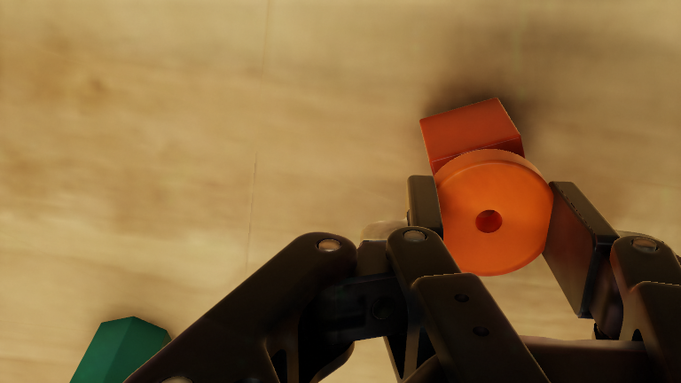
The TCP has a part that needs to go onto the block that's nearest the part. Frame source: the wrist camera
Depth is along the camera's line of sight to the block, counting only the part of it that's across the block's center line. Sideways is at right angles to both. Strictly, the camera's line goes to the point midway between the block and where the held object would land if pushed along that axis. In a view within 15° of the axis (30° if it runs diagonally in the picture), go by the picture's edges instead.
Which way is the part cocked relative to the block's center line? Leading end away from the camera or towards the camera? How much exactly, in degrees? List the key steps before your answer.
Leading end at (484, 206)
10 mm back along its center line: (490, 222)
If it were straight, that would be at (492, 225)
The difference has a component of 3.3 px towards the camera
At about 2.91 px/mm, that's 3.3 / 2.91 = 1.1 mm
Its tail end leans asin(1.1 / 10) = 6° that way, so its leading end points away from the camera
Answer: Away, 6 deg
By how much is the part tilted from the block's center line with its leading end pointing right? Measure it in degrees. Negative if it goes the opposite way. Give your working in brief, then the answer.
Leading end at (484, 206)
10 mm back along its center line: (490, 222)
If it were straight, that would be at (492, 225)
The difference has a component of 0.5 px left
At about 3.64 px/mm, that's 0.5 / 3.64 = 0.1 mm
Its tail end leans asin(0.1 / 10) = 1° that way, so its leading end points right
Answer: +1
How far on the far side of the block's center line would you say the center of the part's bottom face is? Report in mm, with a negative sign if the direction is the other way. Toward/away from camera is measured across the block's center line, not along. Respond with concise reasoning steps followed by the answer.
Leading end at (484, 206), block at (485, 193)
Gap along the axis ≈ 9.3 mm
Pushed straight on, it lands at (478, 190)
Its miss has a component of 4.7 px towards the camera
Scale that way ≈ 2.72 px/mm
Offset = 4.7 / 2.72 = 1.7 mm
Answer: -1.7
